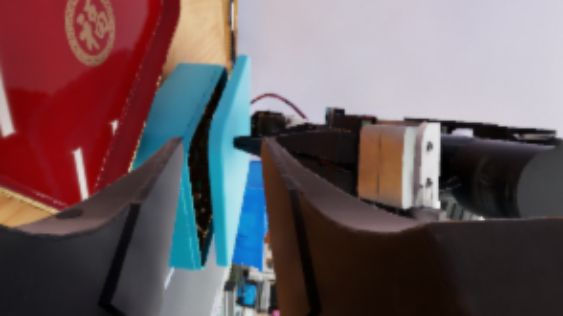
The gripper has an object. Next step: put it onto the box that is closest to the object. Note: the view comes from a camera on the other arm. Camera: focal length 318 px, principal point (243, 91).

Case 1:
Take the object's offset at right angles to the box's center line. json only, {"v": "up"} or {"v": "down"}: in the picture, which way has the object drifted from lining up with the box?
{"v": "up"}
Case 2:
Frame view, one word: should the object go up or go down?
down
